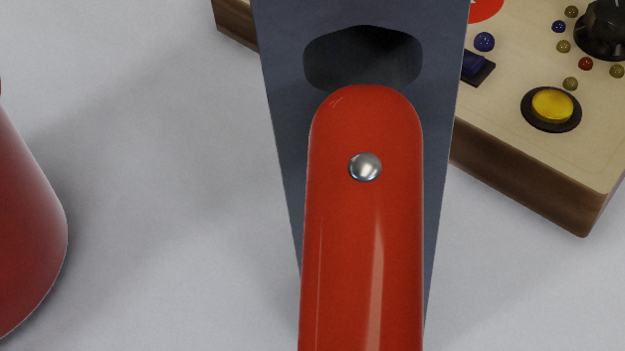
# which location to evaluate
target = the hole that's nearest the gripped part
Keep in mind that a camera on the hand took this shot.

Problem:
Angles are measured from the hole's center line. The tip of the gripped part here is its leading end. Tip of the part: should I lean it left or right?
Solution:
Left.

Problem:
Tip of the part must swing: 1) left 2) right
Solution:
1

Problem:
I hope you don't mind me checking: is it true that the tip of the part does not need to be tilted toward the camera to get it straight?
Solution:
Yes

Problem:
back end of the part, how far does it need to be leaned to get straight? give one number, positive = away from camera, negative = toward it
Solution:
-9°
